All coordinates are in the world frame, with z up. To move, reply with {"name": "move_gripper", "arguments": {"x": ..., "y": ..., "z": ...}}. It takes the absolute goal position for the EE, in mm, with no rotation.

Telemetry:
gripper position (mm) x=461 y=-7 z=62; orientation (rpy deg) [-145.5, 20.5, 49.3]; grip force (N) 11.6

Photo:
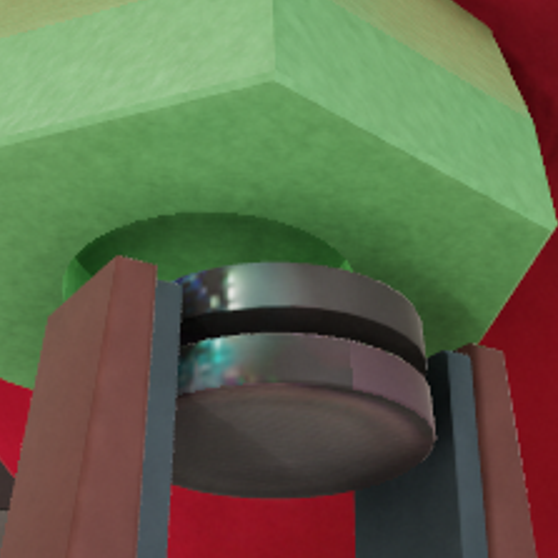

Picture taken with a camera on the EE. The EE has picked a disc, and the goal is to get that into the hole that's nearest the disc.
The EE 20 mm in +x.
{"name": "move_gripper", "arguments": {"x": 481, "y": -7, "z": 62}}
